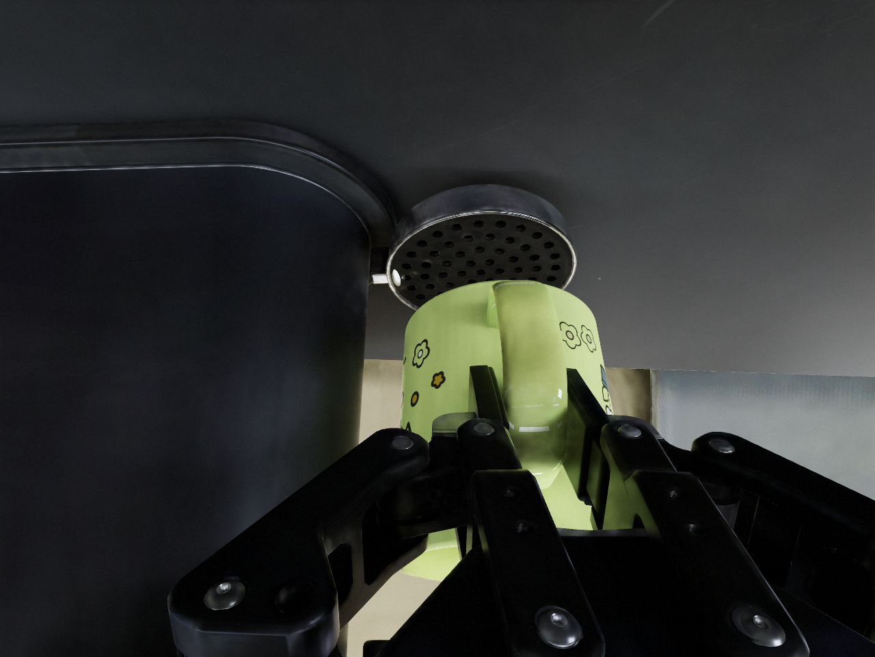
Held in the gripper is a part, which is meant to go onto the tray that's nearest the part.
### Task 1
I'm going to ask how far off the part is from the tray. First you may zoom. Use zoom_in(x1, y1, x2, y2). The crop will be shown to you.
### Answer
zoom_in(260, 70, 690, 500)
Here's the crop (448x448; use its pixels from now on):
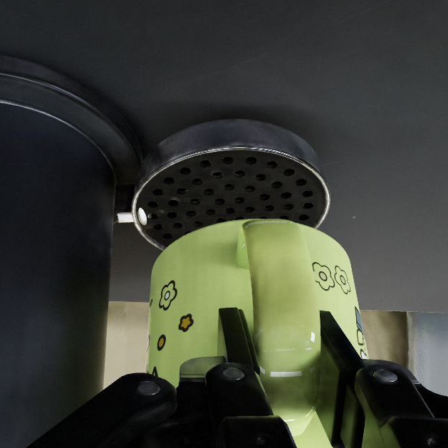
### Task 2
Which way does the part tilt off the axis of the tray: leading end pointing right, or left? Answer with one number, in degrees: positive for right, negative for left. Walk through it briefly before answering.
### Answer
Leading end at (249, 276)
20 mm back along its center line: (251, 318)
If it were straight, that would be at (252, 320)
The difference has a component of 0.6 px left
At about 2.46 px/mm, that's 0.6 / 2.46 = 0.2 mm
Its rear end leans asin(0.2 / 20) = 1° that way, so its leading end points right
So: 1
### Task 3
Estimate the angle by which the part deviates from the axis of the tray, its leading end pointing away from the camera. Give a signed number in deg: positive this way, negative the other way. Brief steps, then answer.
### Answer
Leading end at (249, 276)
20 mm back along its center line: (251, 318)
If it were straight, that would be at (252, 320)
The difference has a component of 1.4 px towards the camera
At about 0.97 px/mm, that's 1.4 / 0.97 = 1.4 mm
Its rear end leans asin(1.4 / 20) = 4° that way, so its leading end points away from the camera
So: 4
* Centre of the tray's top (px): (221, 214)
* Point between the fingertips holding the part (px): (271, 339)
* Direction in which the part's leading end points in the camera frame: [0.01, -0.84, 0.54]
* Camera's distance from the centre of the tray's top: 26.3 cm
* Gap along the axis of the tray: 33.3 mm
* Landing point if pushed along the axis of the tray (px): (244, 211)
